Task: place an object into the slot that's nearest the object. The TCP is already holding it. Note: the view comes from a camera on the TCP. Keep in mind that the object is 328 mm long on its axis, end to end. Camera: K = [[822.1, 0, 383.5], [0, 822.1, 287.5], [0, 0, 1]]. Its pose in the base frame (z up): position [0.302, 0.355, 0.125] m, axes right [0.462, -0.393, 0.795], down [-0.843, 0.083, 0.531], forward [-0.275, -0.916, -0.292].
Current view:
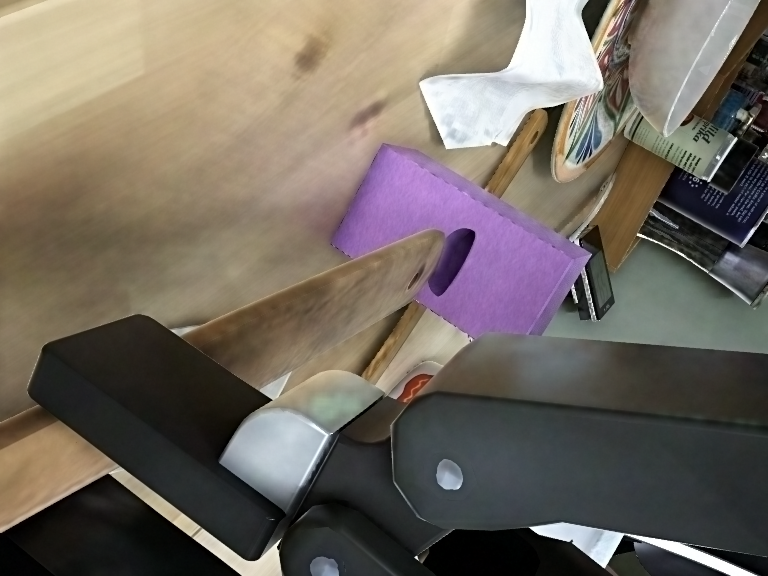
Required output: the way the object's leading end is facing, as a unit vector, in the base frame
[0.05, -0.99, -0.09]
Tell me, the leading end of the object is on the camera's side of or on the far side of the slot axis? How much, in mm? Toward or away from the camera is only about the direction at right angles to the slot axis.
8 mm to the camera's side
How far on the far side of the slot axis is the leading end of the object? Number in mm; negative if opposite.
-8
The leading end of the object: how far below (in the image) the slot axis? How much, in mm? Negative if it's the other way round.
-1
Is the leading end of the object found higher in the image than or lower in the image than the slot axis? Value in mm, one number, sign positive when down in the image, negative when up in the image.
-1
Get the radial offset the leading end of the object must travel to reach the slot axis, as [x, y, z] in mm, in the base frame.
[-5.7, 0.0, -5.1]
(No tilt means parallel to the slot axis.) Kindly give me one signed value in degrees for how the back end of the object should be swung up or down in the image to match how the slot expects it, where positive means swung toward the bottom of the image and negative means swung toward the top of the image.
-5°
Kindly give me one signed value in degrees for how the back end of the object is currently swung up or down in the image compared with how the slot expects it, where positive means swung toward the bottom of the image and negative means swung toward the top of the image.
+5°
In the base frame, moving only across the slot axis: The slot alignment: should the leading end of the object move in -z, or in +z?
-z
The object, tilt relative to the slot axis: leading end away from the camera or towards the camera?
away
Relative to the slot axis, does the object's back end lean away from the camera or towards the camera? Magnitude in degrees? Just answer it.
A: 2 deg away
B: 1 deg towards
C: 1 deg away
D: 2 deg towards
D
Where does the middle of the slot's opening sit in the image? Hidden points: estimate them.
(448, 259)
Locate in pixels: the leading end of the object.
(422, 260)
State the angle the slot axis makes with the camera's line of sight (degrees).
19
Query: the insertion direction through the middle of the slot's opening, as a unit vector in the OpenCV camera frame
[0.39, -0.08, 0.92]
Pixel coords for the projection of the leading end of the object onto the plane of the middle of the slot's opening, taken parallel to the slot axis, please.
(466, 254)
